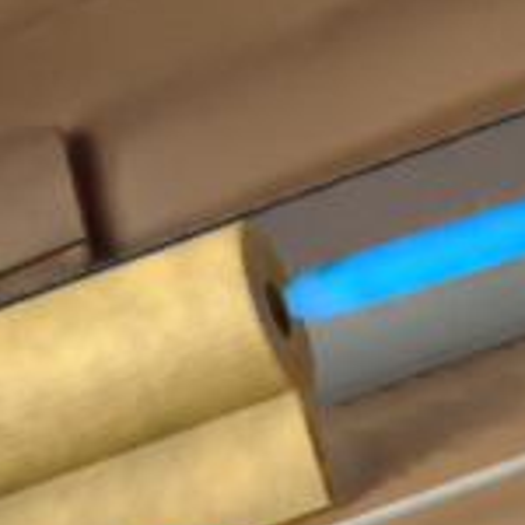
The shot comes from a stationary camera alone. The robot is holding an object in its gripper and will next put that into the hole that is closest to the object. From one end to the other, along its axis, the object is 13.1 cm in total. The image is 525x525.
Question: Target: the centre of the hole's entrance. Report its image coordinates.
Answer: [278, 309]

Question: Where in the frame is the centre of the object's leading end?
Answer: [286, 303]

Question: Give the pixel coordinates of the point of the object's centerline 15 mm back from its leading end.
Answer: [416, 261]

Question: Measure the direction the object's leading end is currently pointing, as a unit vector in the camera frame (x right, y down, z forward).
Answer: [-0.95, 0.31, 0.10]

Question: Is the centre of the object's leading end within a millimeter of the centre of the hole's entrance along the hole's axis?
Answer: yes

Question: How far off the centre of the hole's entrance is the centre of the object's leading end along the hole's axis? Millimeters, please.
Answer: 0.7 mm

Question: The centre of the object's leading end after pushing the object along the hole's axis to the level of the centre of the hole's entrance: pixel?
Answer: [280, 305]

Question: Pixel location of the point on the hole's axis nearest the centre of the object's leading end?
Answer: [284, 307]

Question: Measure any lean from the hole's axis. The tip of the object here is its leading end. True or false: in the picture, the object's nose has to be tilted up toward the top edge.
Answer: False

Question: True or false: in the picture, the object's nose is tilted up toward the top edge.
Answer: True

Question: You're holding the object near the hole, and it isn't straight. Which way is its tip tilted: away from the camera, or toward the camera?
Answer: toward

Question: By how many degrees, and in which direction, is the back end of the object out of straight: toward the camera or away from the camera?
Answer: 7°, away from the camera

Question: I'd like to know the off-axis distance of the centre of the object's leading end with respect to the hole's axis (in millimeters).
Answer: 1.9
